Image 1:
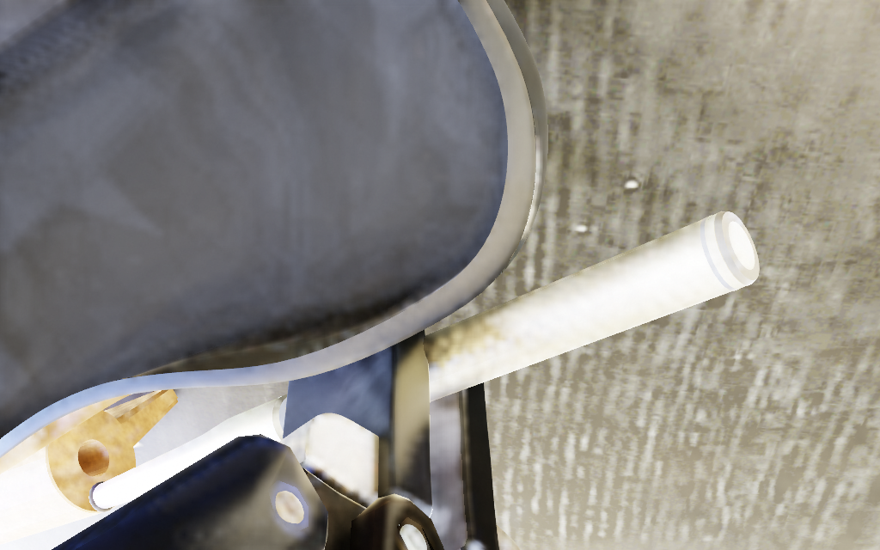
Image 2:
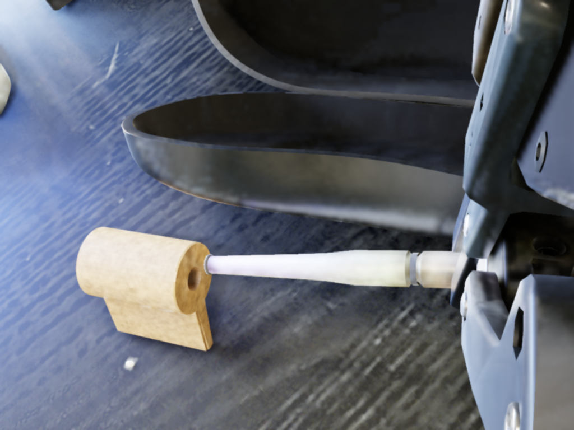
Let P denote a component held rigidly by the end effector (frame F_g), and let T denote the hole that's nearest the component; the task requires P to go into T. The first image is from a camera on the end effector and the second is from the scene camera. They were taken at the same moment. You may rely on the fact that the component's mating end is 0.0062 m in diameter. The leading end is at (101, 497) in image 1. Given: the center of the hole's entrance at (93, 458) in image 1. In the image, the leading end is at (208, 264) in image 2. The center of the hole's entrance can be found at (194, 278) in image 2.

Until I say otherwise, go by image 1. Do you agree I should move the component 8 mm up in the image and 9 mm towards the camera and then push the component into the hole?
Not yet. That move goes the wrong way. Tilt the component's rear end 2° down in the image and 7° away from the camera, pivoting on its leading end. Move the component 8 mm up in the image and 9 mm away from the camera. Then slide it straight in.
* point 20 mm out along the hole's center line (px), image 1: (158, 435)
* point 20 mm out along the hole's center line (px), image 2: (252, 289)
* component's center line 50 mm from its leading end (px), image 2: (375, 268)
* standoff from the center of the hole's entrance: 10 mm
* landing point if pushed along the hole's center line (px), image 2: (179, 259)
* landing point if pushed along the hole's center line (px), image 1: (69, 507)
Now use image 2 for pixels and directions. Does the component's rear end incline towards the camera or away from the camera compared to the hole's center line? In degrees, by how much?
towards, 1°
